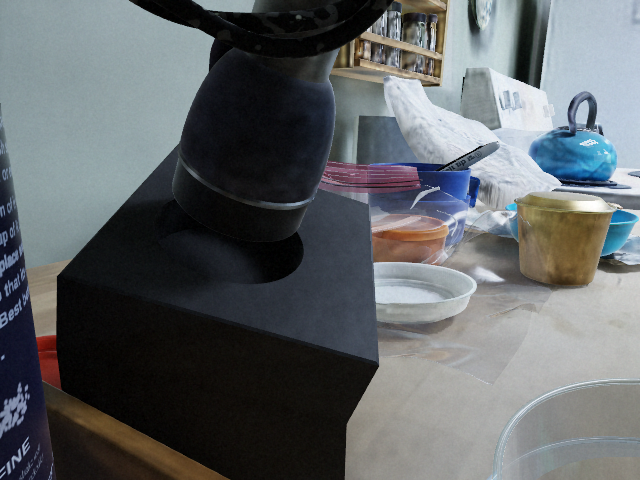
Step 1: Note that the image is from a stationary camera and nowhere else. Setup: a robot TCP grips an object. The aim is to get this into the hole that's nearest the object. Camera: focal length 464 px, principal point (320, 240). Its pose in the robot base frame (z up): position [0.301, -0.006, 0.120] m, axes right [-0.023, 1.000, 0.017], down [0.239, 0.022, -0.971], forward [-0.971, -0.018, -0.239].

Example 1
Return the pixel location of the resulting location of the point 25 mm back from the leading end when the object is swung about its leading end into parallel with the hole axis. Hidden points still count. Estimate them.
(256, 131)
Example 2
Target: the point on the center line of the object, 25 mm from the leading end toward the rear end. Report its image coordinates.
(261, 133)
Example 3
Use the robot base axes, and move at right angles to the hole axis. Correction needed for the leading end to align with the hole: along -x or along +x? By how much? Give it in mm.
3 mm +x
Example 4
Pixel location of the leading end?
(238, 202)
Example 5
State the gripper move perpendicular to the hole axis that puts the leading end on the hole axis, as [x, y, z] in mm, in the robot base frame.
[2.9, 0.5, -1.1]
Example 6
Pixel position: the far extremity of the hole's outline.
(240, 197)
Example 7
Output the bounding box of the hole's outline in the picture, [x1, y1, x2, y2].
[153, 193, 303, 283]
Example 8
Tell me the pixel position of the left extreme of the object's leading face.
(172, 181)
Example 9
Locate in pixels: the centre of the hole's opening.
(231, 233)
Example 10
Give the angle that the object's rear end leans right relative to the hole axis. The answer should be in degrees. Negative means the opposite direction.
4
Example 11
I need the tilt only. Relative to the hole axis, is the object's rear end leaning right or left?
right
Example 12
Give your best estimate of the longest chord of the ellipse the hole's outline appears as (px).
153
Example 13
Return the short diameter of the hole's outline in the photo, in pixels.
85
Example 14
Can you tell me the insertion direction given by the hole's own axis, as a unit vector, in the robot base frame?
[-0.31, -0.29, -0.90]
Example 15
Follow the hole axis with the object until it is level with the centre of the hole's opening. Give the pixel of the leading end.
(232, 228)
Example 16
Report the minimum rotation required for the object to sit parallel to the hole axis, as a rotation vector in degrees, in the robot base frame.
[3, 1, -1]
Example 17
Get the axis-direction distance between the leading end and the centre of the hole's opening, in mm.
10
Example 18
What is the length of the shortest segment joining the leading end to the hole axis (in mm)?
3
